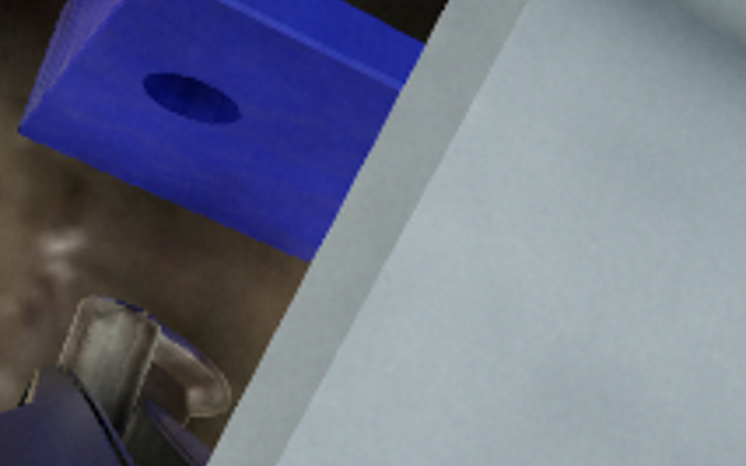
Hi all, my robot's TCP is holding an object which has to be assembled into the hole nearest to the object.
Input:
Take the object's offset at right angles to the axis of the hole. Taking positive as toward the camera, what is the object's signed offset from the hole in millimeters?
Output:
-6.6 mm

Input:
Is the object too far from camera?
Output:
Yes

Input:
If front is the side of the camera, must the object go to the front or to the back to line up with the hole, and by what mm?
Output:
To the front, 6.6 mm.
